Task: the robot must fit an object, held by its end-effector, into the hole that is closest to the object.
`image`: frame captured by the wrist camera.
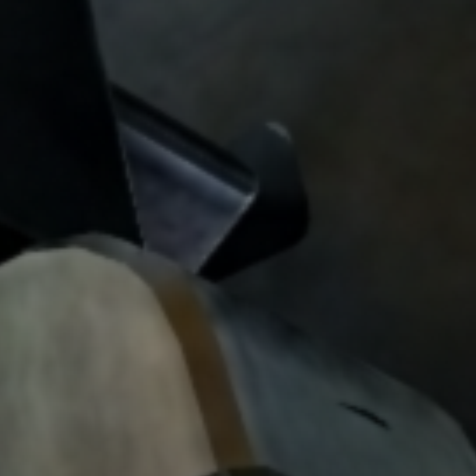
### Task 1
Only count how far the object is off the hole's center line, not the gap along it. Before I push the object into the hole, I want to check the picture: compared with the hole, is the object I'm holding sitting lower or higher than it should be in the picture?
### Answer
lower
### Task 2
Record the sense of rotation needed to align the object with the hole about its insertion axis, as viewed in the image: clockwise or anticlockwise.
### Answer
clockwise
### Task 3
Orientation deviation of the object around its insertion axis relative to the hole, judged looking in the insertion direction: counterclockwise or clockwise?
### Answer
counterclockwise
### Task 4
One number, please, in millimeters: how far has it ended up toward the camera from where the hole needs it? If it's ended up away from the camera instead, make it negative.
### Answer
+2.5 mm
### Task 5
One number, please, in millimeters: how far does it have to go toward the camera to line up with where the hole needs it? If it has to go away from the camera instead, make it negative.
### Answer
-2.5 mm
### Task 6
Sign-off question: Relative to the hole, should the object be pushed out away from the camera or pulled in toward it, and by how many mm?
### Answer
Out away from the camera, 2.5 mm
